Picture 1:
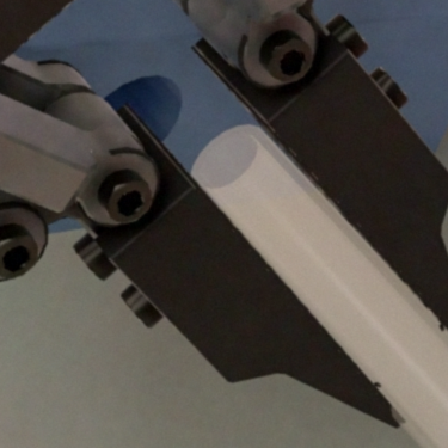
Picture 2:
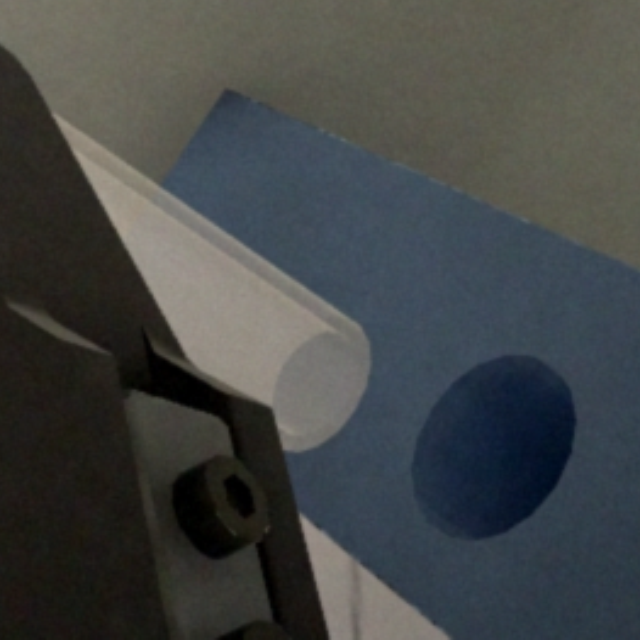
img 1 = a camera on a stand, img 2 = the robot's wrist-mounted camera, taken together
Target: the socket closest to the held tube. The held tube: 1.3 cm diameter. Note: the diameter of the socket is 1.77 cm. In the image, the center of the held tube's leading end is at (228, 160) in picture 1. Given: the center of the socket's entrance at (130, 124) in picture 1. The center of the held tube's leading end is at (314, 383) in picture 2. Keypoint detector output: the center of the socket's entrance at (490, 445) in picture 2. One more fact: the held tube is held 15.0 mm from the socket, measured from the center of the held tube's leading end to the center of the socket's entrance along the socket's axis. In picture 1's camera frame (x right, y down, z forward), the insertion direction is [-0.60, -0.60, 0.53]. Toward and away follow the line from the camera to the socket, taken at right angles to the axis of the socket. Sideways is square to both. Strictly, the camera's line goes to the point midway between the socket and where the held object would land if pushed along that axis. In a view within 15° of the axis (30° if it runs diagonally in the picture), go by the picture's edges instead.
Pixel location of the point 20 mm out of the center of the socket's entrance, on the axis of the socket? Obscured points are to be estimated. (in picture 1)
(205, 212)

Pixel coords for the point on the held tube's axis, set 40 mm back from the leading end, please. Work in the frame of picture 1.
(396, 346)

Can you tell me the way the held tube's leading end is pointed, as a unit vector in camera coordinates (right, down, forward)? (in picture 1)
[-0.60, -0.59, 0.54]

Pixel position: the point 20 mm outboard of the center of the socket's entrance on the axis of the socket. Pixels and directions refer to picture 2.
(338, 335)

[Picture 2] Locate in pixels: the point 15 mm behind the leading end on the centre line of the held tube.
(193, 302)

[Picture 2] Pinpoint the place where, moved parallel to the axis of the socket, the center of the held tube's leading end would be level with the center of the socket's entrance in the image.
(425, 460)

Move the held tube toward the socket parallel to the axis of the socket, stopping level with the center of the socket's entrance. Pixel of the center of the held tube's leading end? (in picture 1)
(171, 96)

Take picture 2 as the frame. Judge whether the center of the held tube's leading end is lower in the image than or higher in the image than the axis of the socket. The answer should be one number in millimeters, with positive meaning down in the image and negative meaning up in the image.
5

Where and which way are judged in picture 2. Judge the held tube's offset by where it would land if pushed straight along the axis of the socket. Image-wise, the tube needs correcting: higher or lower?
Higher
